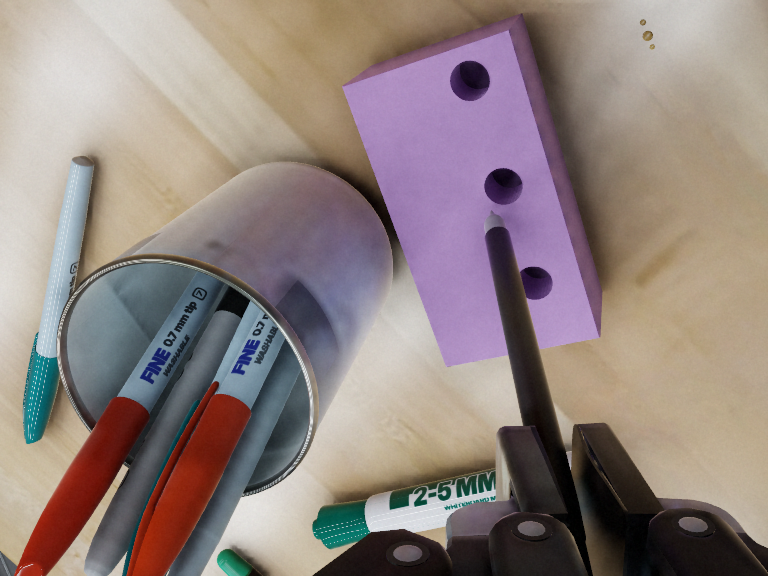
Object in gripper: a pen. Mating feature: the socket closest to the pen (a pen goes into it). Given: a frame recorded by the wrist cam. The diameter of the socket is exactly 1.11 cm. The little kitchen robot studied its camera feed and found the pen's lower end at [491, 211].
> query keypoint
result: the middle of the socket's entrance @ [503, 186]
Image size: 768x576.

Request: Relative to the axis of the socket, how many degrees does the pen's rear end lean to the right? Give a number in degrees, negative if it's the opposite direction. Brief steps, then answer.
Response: Leading end at [491, 211]
50 mm back along its center line: [514, 312]
If it were straight, that would be at [463, 281]
The difference has a component of 59.9 px to the right
At about 4.15 px/mm, that's 59.9 / 4.15 = 14.4 mm
Its rear end leans asin(14.4 / 50) = 17° that way, so its leading end points to the left
=> 17
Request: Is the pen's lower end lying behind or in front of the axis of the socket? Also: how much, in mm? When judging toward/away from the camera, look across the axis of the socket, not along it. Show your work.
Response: Leading end at [491, 211], socket at [503, 186]
Gap along the axis ≈ 0.7 mm
Pushed straight in, it lands at [491, 210]
Its miss has a component of 26.3 px away from the viewer
Scale that way ≈ 3.25 px/mm
Offset = 26.3 / 3.25 = 8.1 mm
=> 8.1 mm behind
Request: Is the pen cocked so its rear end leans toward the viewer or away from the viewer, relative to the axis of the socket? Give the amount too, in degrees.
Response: 4 degrees away
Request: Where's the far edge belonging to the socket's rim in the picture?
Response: [496, 203]
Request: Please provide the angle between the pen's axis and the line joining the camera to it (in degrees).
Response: 30
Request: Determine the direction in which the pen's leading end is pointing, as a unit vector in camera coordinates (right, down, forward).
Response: [-0.01, -0.57, 0.82]
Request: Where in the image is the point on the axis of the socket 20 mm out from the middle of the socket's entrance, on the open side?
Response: [494, 210]
